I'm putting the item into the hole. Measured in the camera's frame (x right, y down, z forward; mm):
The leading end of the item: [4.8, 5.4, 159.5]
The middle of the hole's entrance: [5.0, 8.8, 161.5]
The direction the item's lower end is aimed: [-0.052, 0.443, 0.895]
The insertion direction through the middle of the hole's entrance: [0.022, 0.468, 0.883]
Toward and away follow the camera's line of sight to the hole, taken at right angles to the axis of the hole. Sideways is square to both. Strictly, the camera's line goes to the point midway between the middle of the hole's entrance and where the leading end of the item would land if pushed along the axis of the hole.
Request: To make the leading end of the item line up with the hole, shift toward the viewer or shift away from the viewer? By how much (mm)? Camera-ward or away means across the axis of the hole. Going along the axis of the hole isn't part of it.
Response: 2 mm toward
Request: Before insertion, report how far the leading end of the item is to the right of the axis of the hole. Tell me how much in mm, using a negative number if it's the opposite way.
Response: 0
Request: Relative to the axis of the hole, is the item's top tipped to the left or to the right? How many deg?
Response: 4° right
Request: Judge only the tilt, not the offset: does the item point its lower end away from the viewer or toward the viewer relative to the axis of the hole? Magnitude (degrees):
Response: 1° away
